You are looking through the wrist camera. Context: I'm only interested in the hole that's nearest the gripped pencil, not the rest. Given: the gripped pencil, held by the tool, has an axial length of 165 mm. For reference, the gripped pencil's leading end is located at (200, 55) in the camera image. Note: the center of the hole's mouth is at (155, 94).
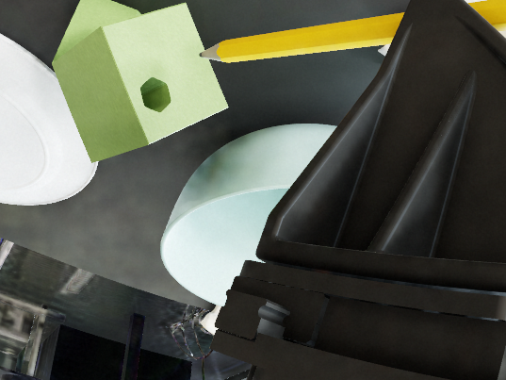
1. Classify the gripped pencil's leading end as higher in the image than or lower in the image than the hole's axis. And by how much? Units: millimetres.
Higher, 6.2 mm

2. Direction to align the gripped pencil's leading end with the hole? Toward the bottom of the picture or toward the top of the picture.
Down

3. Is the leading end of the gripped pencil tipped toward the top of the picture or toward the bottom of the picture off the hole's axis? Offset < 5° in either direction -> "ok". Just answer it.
Up

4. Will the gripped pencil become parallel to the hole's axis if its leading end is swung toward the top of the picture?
No

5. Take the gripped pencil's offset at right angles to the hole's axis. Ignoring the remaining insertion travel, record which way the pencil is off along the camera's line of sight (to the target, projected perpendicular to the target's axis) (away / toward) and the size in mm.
Away, 12.9 mm

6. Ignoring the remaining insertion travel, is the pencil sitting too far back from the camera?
Yes.

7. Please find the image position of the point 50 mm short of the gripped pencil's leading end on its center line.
(300, 41)

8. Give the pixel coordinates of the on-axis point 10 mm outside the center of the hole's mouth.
(169, 88)

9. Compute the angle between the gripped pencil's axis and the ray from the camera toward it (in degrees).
38°

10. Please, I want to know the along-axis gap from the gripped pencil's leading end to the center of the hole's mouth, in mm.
18.6 mm

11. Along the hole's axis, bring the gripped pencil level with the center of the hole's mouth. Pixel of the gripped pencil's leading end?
(173, 68)
